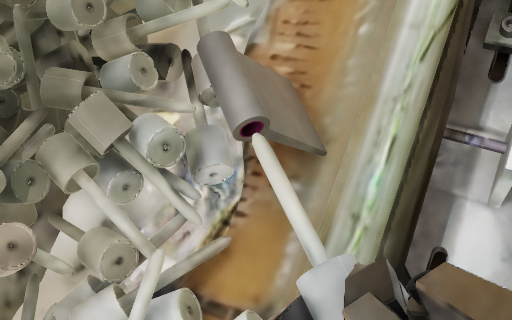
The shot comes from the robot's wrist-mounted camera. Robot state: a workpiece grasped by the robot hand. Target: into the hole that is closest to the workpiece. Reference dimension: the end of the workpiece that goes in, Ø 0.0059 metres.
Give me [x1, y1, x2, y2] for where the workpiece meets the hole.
[190, 90, 330, 230]
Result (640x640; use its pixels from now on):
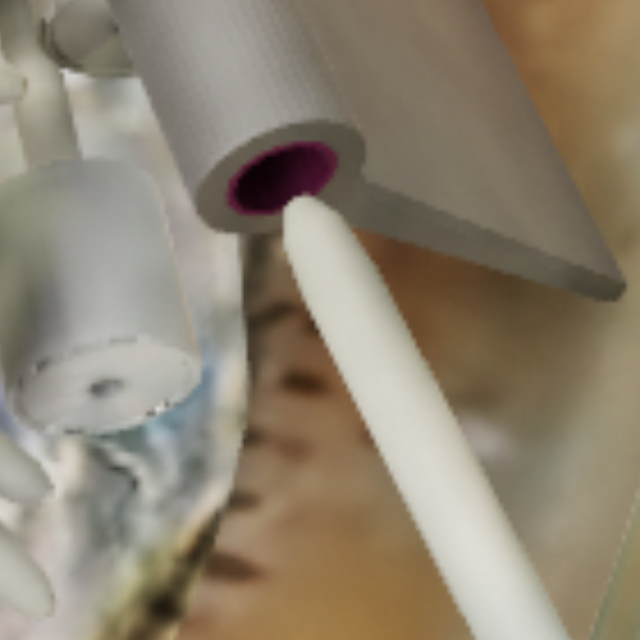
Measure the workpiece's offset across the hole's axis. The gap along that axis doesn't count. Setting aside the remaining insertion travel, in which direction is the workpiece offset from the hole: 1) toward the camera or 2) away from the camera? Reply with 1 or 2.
1
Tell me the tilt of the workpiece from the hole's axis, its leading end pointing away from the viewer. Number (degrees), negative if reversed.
-3
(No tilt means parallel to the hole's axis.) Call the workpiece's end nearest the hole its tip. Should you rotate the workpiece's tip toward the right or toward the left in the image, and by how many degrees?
Toward the right, 3°
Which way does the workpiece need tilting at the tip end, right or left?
Right
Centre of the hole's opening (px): [281, 179]
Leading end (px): [297, 200]
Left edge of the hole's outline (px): [234, 200]
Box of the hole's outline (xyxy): [233, 146, 329, 210]
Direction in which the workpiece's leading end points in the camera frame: [-0.40, -0.81, 0.43]
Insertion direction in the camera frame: [-0.35, -0.81, 0.48]
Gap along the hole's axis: 4.0 mm
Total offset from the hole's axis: 2.8 mm
